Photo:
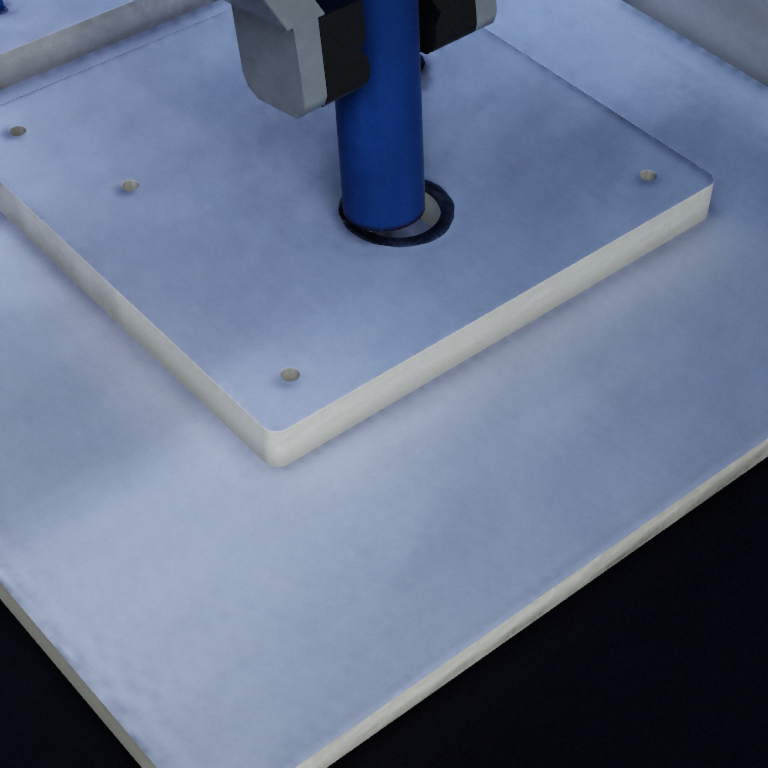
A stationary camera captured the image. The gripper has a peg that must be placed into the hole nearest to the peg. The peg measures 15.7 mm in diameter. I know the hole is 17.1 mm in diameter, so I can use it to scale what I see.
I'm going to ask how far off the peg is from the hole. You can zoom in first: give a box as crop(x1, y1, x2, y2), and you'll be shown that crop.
crop(140, 0, 560, 420)
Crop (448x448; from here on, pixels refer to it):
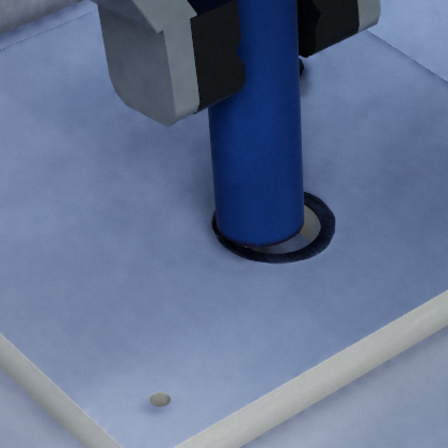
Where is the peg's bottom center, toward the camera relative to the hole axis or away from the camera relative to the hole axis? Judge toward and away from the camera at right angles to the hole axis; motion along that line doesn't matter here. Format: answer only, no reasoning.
Toward
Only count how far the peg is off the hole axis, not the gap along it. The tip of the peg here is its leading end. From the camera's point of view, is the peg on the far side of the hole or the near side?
The near side
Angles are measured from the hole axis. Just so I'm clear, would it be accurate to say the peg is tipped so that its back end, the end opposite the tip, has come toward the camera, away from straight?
No
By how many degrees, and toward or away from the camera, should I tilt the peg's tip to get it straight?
3 degrees, away from the camera.
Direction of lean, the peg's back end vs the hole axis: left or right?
Left
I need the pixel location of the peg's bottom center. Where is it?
(260,223)
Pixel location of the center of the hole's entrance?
(273,223)
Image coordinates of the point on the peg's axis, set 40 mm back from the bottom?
(249,22)
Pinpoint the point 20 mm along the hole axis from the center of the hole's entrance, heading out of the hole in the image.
(276,132)
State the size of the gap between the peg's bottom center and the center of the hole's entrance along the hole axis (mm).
3.5 mm
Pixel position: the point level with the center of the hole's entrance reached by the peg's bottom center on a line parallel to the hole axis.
(260,238)
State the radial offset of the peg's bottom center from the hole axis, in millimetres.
5.0 mm
